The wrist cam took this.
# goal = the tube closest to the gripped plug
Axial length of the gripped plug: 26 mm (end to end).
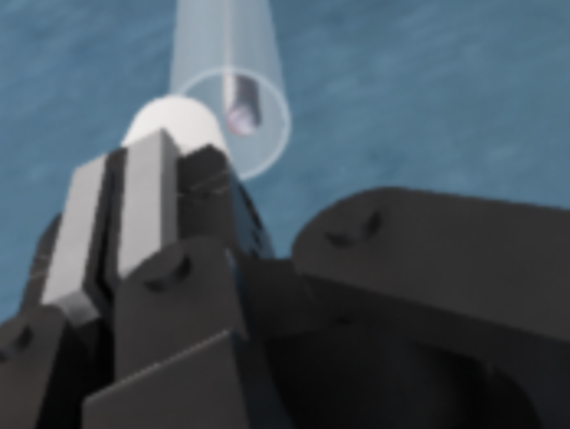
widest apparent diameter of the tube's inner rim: 110 px
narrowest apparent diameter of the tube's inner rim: 101 px
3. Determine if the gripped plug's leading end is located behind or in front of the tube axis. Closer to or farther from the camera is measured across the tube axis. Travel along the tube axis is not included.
behind
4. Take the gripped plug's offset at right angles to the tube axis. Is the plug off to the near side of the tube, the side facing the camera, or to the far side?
far
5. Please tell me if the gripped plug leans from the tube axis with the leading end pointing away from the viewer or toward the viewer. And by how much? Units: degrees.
1° away
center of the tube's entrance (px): (228, 127)
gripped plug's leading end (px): (175, 137)
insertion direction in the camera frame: [0.01, -0.51, 0.86]
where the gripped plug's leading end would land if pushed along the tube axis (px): (176, 133)
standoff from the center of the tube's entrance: 1.7 mm
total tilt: 1°
